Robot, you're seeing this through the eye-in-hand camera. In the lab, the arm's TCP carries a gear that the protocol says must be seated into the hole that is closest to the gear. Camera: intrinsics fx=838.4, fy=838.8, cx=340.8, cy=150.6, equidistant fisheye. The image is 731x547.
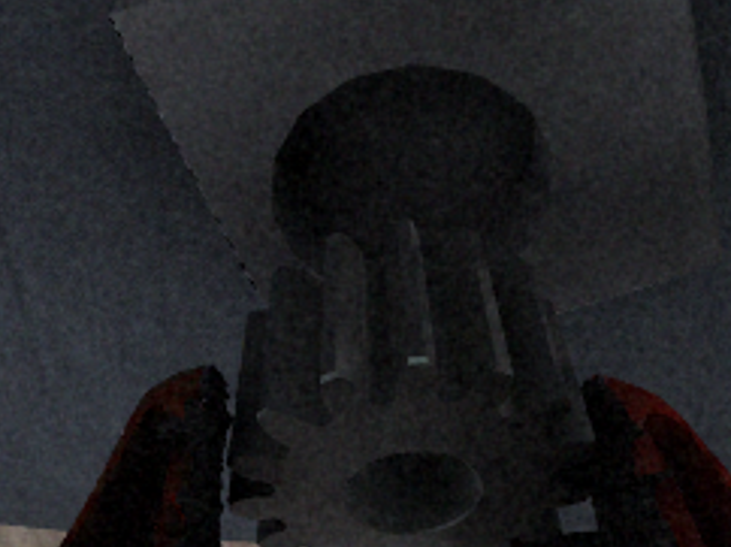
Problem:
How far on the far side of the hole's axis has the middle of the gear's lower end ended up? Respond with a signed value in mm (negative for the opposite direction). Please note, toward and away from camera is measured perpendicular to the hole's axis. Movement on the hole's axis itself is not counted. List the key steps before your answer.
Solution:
Leading end at (401, 349), hole at (413, 194)
Gap along the axis ≈ 30.5 mm
Pushed straight in, it lands at (389, 216)
Its miss has a component of 19.0 px farther from the camera
Scale that way ≈ 5.0 px/mm
Offset = 19.0 / 5.0 = 3.8 mm
Answer: 3.8

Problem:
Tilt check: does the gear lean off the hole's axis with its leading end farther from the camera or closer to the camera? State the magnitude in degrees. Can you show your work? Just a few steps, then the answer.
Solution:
Leading end at (401, 349)
20 mm back along its center line: (410, 461)
If it were straight, that would be at (411, 468)
The difference has a component of 6.2 px closer to the camera
At about 4.95 px/mm, that's 6.2 / 4.95 = 1.3 mm
Its back end leans asin(1.3 / 20) = 4° that way, so its leading end points farther from the camera
Answer: farther, 4°

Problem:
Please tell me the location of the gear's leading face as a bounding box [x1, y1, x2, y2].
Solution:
[245, 217, 554, 451]

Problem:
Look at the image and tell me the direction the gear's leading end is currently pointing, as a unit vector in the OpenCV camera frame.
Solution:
[0.00, -0.47, 0.88]
